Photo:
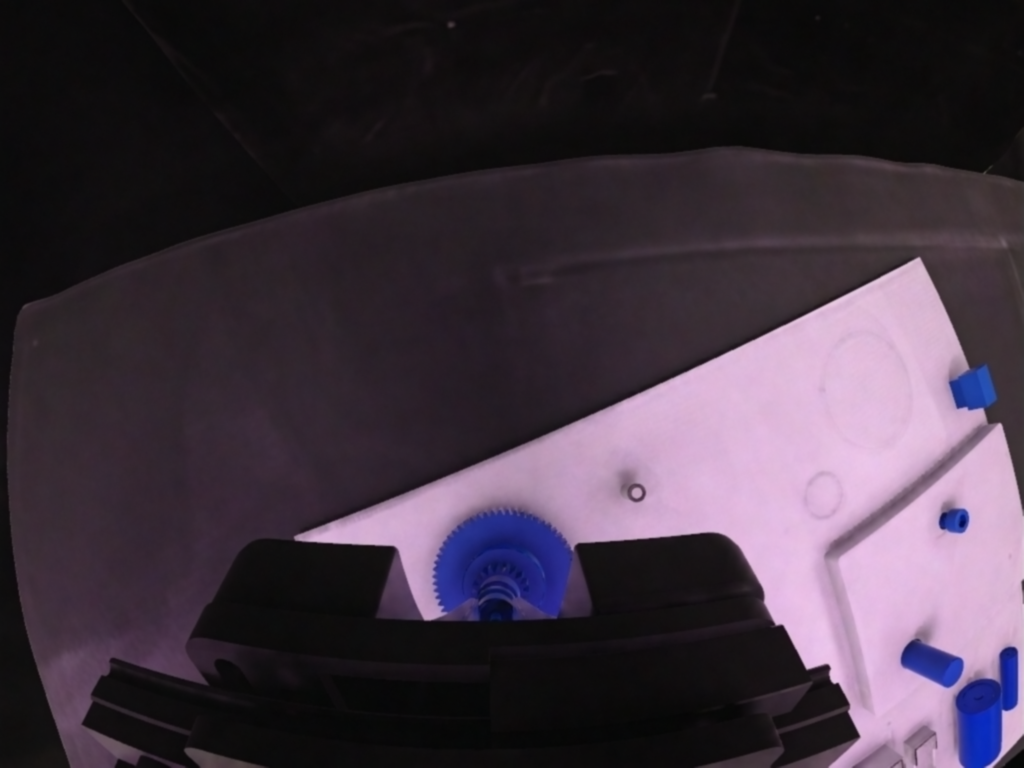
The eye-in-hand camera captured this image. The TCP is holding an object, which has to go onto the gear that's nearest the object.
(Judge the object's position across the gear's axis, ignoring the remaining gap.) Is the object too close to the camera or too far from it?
Too far
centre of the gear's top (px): (497, 601)
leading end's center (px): (496, 604)
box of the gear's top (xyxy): [476, 581, 518, 621]
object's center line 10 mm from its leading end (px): (496, 613)
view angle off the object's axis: 17°
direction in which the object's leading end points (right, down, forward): [-0.02, 0.16, 0.99]
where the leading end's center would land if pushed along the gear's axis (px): (496, 603)
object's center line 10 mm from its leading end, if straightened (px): (493, 612)
